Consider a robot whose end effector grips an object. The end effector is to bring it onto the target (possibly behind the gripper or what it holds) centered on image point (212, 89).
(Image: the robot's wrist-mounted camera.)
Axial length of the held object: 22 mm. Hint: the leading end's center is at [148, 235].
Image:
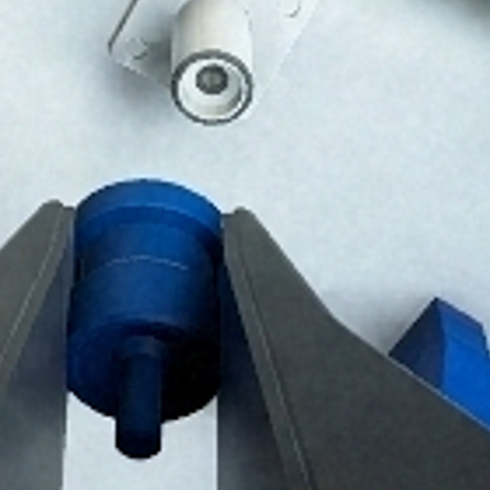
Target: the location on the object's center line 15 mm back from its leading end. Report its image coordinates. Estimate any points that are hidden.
[141, 373]

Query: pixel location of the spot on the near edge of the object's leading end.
[149, 175]

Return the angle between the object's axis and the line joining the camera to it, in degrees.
46°

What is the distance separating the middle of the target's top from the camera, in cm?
17.1 cm

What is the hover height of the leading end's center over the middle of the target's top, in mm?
23.9 mm

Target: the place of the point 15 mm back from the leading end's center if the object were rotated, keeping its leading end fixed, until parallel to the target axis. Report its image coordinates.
[142, 336]

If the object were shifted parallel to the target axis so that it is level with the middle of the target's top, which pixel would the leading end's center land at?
[155, 110]

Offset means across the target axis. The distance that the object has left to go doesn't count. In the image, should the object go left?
No

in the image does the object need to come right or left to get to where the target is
right

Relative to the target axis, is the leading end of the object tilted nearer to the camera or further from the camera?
Nearer

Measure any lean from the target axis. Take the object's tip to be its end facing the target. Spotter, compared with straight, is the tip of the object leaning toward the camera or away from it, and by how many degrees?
Toward the camera, 15°

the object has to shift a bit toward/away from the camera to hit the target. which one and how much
toward, 2.6 mm

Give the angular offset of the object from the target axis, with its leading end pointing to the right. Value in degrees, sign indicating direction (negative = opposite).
0

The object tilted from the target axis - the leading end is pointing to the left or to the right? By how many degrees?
0°
